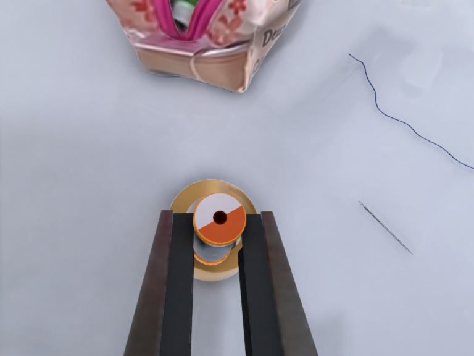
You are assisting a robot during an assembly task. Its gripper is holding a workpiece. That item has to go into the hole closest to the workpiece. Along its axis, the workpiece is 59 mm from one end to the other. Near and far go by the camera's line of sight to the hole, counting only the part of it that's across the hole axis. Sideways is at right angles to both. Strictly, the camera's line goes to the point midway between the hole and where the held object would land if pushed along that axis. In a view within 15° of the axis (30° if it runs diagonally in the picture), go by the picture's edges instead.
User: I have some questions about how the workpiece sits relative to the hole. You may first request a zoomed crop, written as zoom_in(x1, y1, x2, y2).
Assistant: zoom_in(110, 160, 300, 350)
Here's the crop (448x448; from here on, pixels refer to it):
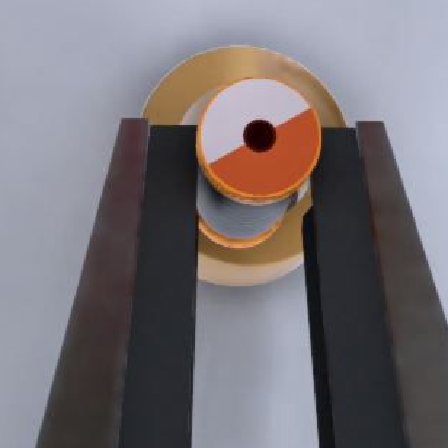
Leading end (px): (238, 200)
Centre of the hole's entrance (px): (245, 151)
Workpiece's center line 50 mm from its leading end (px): (256, 147)
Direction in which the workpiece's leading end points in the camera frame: [-0.10, 0.28, 0.96]
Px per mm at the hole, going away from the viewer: 4.9
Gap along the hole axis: 10.2 mm
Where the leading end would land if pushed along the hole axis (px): (232, 213)
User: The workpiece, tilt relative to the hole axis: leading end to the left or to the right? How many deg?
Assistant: Right, 1°
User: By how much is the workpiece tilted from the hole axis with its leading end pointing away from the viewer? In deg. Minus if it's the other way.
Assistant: 6
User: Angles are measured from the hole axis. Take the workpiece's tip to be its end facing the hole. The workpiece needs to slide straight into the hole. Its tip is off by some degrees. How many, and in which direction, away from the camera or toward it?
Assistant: 6 degrees, away from the camera.
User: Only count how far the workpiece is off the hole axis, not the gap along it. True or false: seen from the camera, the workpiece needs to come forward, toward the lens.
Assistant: False
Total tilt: 7°
